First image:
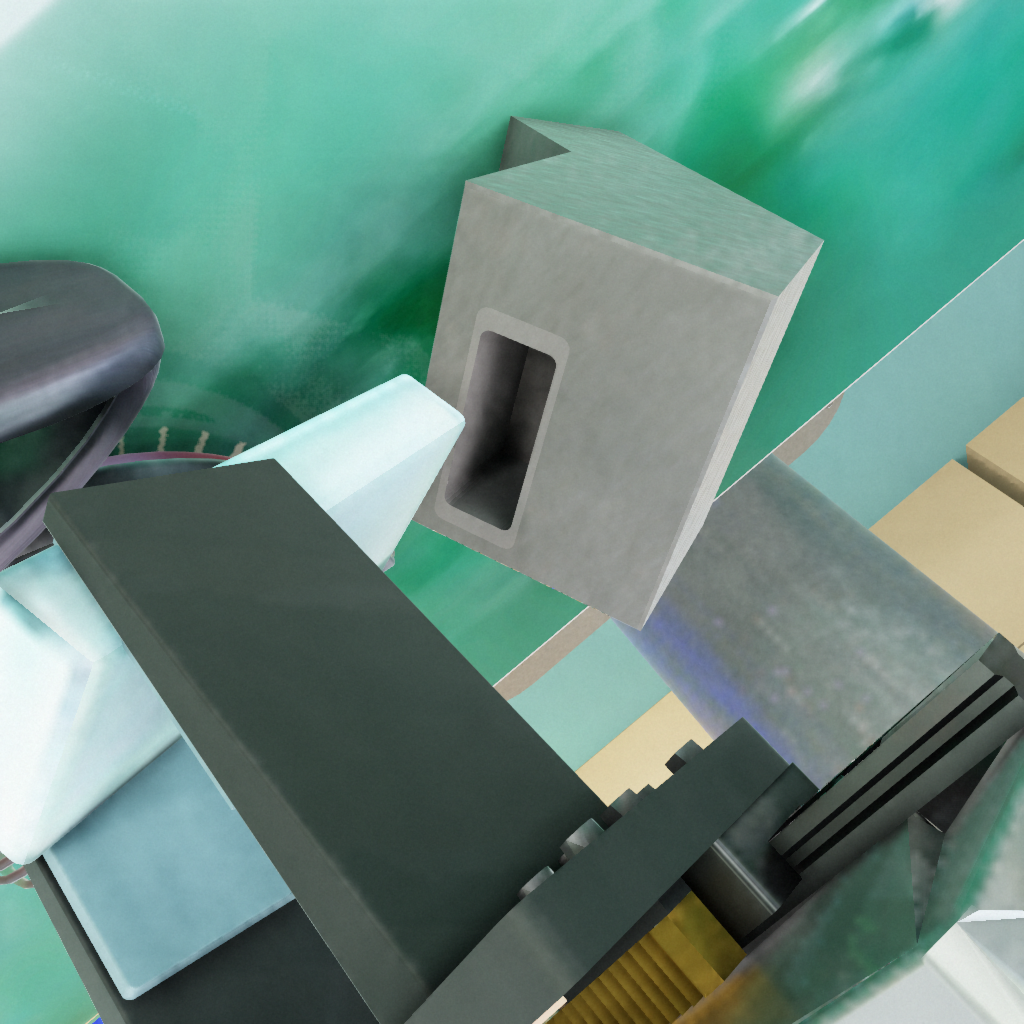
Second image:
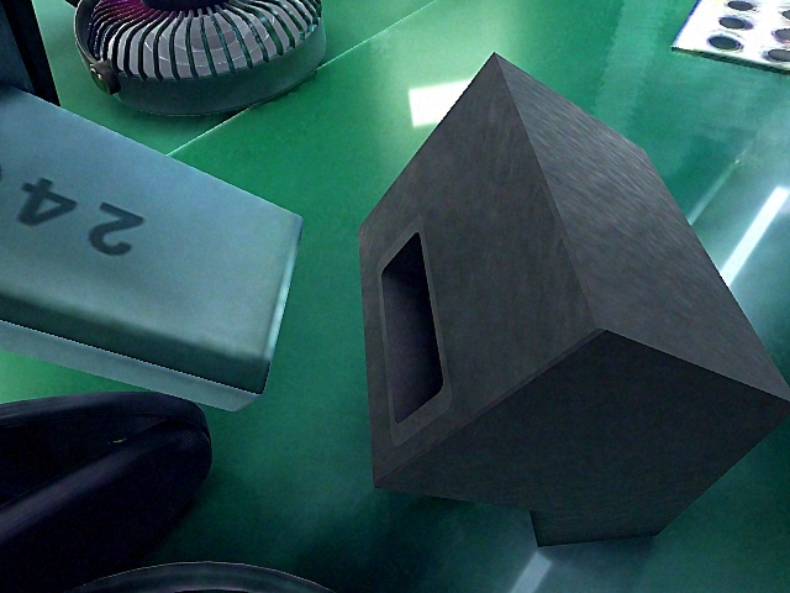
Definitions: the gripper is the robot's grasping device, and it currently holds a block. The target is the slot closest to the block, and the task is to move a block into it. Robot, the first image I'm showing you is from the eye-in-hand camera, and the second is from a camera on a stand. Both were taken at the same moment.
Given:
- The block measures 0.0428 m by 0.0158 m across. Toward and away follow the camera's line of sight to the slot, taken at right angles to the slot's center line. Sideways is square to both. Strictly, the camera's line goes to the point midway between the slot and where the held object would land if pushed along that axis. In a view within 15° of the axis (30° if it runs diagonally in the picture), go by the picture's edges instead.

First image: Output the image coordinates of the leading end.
[393, 476]
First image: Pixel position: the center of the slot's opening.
[496, 435]
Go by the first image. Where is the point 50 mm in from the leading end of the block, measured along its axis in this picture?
[228, 587]
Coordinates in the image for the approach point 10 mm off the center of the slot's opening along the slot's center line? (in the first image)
[475, 452]
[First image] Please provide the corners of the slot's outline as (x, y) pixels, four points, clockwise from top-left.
[482, 327], [558, 358], [509, 533], [442, 501]
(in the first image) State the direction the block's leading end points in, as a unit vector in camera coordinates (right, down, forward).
[0.39, -0.37, 0.84]
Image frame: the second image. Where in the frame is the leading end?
[274, 311]
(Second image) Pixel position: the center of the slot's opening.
[407, 321]
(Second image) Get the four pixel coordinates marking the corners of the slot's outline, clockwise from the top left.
[418, 228], [444, 388], [395, 426], [380, 272]
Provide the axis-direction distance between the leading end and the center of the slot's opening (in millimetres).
29 mm
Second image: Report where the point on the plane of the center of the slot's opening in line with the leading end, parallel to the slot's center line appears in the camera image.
[388, 344]
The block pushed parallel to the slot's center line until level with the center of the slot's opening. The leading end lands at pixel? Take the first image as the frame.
[462, 426]
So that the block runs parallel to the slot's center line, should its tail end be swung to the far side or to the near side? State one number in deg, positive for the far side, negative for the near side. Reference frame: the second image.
-1.8
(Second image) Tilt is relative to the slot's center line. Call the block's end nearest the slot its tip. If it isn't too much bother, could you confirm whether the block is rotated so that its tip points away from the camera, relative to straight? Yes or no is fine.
No
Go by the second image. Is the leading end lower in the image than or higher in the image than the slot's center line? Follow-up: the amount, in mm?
lower, 7 mm
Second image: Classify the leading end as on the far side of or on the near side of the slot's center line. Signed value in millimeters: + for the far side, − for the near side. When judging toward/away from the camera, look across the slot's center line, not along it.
5
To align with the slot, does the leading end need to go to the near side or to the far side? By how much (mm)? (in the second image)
near side, 5 mm
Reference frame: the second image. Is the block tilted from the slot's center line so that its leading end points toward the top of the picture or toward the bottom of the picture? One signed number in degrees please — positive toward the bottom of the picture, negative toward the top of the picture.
3.6
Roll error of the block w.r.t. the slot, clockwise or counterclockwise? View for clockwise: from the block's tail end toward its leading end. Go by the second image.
clockwise
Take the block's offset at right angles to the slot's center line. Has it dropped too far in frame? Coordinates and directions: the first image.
No
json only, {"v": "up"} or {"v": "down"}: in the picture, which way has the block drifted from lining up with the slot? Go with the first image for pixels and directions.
{"v": "up"}
